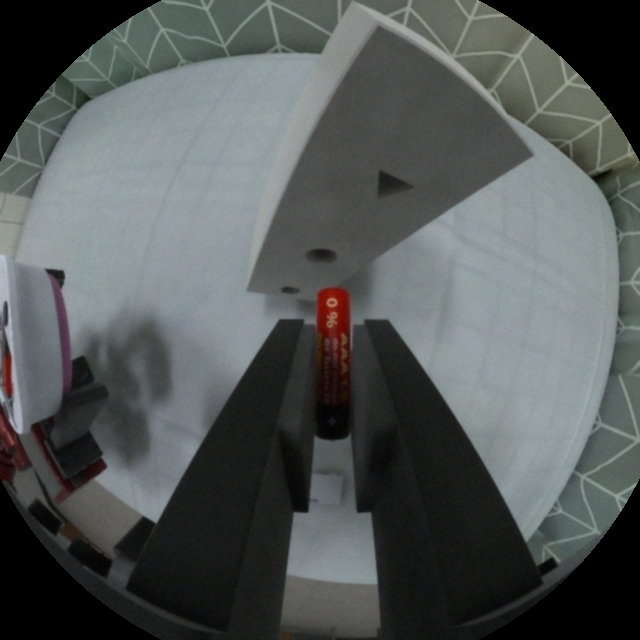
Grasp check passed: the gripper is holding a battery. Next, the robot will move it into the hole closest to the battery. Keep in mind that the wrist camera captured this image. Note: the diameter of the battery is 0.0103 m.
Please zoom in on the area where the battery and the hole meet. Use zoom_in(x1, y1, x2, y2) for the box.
zoom_in(210, 220, 440, 450)
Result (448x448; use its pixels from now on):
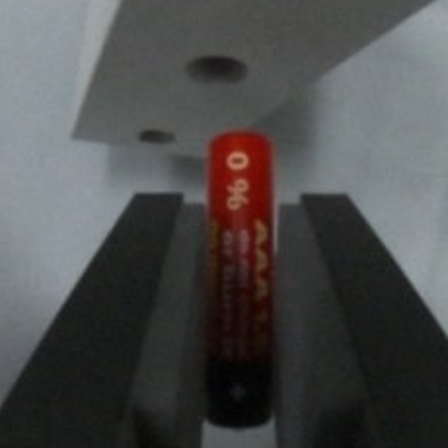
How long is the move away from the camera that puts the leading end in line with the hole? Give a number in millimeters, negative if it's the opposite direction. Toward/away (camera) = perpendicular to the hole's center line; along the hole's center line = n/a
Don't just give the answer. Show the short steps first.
Leading end at [240, 139], hole at [216, 71]
Gap along the axis ≈ 12.3 mm
Pushed straight in, it lands at [241, 70]
Its miss has a component of 1.6 px nearer to the camera
Scale that way ≈ 2.72 px/mm
Offset = 1.6 / 2.72 = 0.6 mm
Answer: +0.6
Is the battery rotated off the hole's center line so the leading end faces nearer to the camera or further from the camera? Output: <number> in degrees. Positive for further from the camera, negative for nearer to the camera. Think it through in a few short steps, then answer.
If it were straight, the battery would be seen about 71° from end-on
It's seen about 70° from end-on
Its rear end leans 71 - 70 = 1° nearer to the camera, so its leading end points further from the camera
Answer: +1
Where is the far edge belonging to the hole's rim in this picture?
[217, 85]
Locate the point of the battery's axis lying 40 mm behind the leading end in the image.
[238, 400]
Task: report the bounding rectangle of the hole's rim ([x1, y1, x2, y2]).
[184, 55, 249, 85]
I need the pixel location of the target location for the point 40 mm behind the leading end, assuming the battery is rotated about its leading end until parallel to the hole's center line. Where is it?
[233, 399]
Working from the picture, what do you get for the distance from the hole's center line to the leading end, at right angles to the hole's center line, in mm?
4.2 mm
